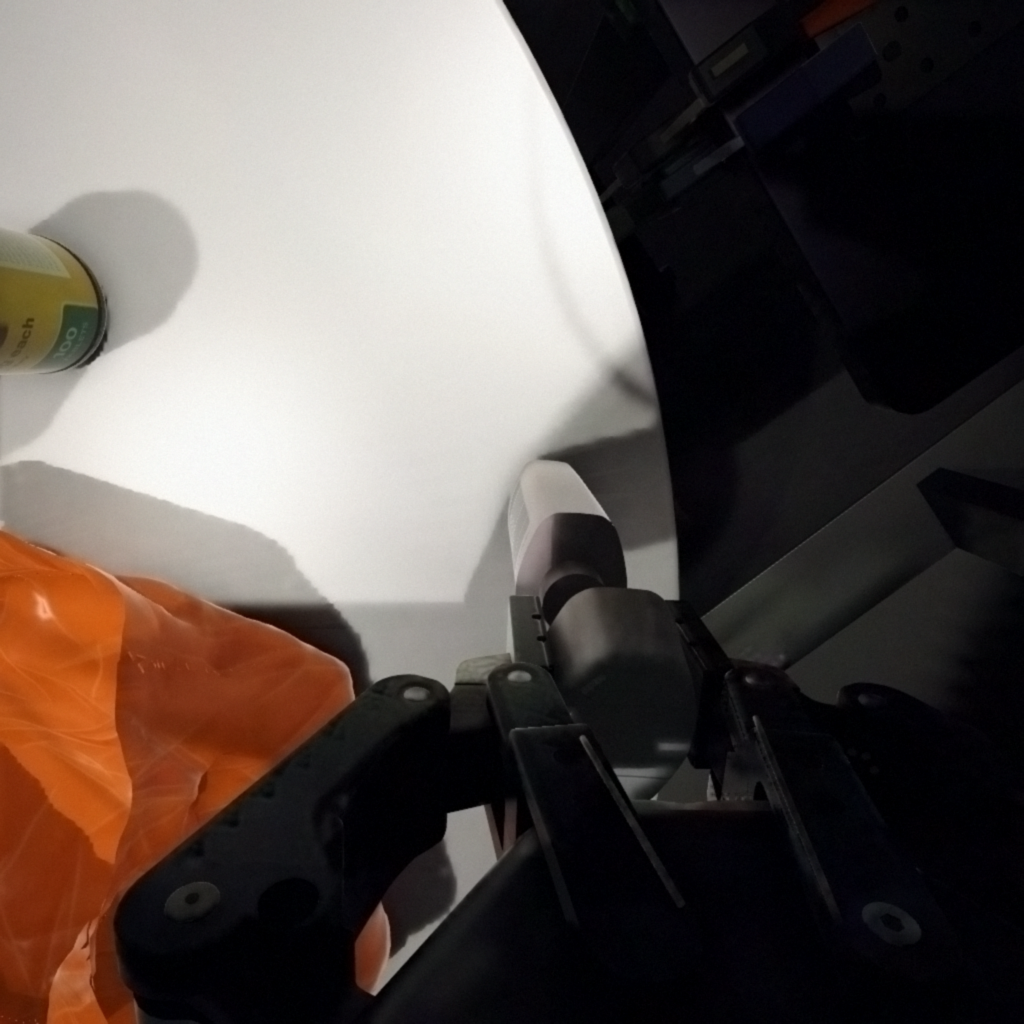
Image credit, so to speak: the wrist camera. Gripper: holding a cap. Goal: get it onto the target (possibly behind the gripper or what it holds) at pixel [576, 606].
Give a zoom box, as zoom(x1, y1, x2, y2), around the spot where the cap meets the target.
zoom(380, 470, 740, 830)
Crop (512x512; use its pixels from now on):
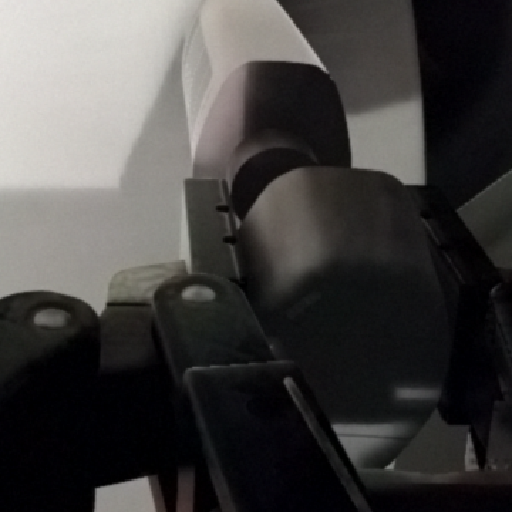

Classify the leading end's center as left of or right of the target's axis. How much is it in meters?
right, 0.0016 m

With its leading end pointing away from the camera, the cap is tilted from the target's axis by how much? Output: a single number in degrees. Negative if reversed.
-19

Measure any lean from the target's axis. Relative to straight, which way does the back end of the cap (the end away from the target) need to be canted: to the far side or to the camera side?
Camera side

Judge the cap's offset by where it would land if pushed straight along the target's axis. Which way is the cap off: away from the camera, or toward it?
away

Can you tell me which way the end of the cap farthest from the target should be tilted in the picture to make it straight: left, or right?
Right

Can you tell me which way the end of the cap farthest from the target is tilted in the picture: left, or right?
Left

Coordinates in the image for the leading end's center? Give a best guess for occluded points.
[319, 279]

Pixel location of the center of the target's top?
[279, 193]

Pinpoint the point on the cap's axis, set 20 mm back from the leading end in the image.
[339, 382]

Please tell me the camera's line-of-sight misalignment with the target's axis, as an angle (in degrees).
22°

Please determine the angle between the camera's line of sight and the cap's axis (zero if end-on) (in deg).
46°

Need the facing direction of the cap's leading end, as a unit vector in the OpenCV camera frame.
[-0.03, -0.54, 0.84]

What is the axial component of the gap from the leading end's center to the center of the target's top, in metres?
0.0294 m

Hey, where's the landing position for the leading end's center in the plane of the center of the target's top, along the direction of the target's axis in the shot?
[294, 210]

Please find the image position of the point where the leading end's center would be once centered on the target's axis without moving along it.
[301, 260]

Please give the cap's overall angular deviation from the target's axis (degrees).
20°
